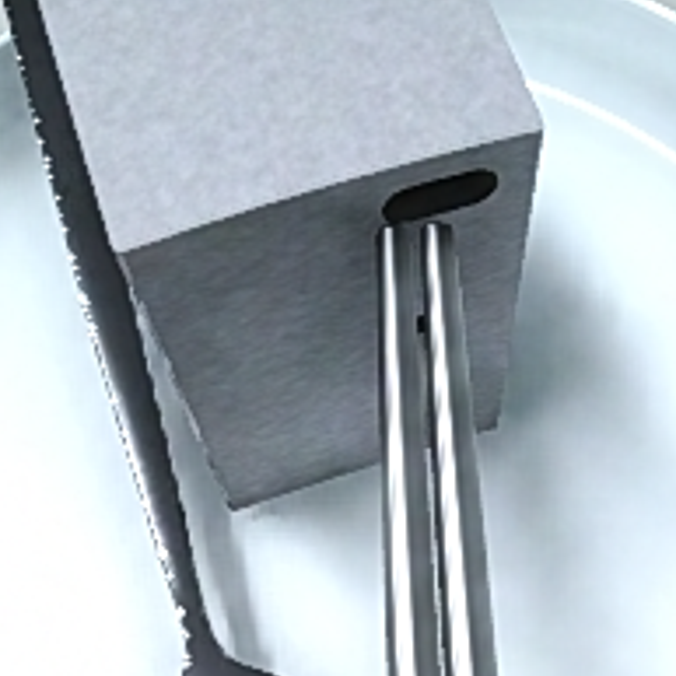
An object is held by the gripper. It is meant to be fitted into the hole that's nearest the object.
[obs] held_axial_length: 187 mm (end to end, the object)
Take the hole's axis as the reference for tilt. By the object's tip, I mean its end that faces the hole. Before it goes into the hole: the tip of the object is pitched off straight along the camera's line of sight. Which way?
Away from the lens

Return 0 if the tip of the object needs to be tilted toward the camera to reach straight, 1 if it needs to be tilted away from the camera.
0

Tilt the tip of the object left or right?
Left

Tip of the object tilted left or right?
Right

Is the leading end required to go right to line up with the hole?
Yes

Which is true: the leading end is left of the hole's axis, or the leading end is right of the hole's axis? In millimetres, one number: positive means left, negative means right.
3

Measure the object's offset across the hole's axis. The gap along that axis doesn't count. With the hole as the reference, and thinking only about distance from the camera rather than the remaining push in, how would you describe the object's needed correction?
Closer to the camera

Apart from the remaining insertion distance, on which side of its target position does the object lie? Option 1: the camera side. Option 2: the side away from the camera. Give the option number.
2
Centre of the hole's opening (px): x=440, y=196
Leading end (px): x=414, y=227
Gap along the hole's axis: 2 mm
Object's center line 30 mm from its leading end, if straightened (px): x=521, y=508
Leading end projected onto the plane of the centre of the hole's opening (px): x=409, y=213
